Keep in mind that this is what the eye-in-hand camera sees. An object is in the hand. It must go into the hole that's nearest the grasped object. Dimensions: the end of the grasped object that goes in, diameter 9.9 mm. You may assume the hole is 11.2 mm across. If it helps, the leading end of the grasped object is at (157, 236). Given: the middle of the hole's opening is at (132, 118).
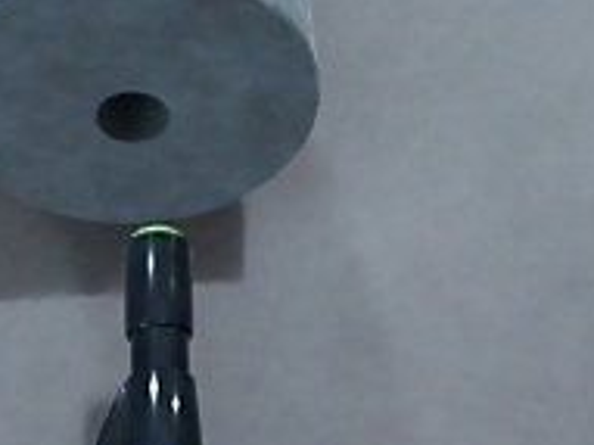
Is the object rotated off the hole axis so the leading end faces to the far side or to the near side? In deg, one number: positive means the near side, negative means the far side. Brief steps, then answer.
Leading end at (157, 236)
30 mm back along its center line: (161, 432)
If it were straight, that would be at (168, 428)
The difference has a component of 4.1 px to the far side
At about 2.6 px/mm, that's 4.1 / 2.6 = 1.6 mm
Its rear end leans asin(1.6 / 30) = 3° that way, so its leading end points to the near side
So: 3

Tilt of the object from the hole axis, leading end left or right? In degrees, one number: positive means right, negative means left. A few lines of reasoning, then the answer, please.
Leading end at (157, 236)
30 mm back along its center line: (161, 432)
If it were straight, that would be at (168, 428)
The difference has a component of 7.0 px left
At about 7.4 px/mm, that's 7.0 / 7.4 = 0.9 mm
Its rear end leans asin(0.9 / 30) = 2° that way, so its leading end points right
So: 2
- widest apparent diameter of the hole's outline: 74 px
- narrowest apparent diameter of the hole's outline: 50 px
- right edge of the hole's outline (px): (170, 116)
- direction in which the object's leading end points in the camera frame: [-0.04, -0.96, 0.29]
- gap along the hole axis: 19.4 mm
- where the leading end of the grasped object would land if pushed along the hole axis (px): (151, 127)
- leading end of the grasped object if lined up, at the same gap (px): (138, 228)
